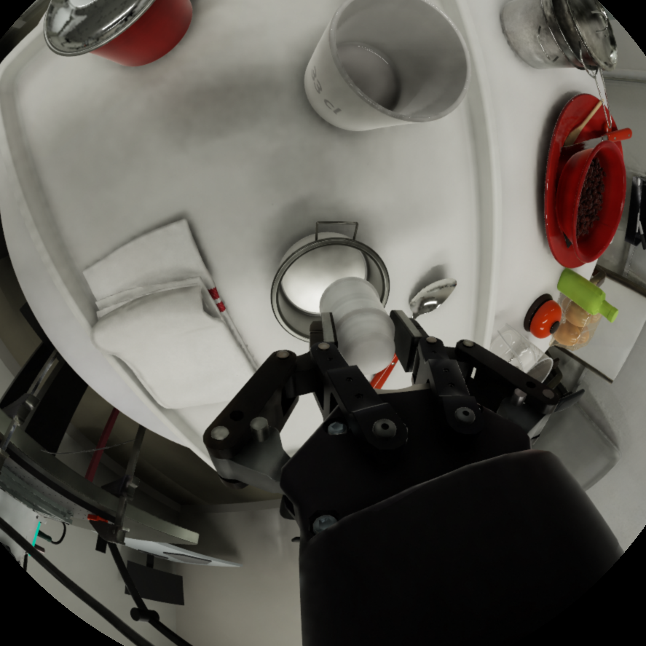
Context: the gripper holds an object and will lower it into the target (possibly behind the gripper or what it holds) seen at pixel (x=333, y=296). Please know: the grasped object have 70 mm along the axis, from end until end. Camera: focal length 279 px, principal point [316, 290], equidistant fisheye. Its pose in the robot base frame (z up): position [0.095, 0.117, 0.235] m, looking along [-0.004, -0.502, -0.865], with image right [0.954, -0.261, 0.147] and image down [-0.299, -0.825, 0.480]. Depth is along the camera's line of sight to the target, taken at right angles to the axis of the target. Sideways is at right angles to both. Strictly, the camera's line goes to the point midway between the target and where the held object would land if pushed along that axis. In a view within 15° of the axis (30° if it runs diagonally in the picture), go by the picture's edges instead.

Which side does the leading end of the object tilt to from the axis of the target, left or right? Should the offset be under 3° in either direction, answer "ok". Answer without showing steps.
ok
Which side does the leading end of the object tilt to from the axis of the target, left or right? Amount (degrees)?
Right, 1°
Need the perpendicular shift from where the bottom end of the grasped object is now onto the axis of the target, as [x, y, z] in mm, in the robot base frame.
[-9.2, -0.9, 0.0]
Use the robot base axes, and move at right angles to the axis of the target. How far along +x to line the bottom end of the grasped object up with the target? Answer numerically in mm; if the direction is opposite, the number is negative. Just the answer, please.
-9
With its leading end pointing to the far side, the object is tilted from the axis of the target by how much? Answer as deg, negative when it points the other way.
11
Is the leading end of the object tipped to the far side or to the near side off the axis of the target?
Far side
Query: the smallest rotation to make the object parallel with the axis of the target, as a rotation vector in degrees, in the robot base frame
[10, 3, 0]
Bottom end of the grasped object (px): [349, 305]
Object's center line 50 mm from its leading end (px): [363, 338]
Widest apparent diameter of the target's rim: 108 px
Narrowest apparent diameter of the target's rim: 92 px
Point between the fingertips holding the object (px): [359, 325]
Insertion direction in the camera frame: [-0.15, -0.48, 0.86]
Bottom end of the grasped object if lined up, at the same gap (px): [338, 310]
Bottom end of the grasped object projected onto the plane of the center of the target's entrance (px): [343, 292]
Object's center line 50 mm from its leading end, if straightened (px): [369, 349]
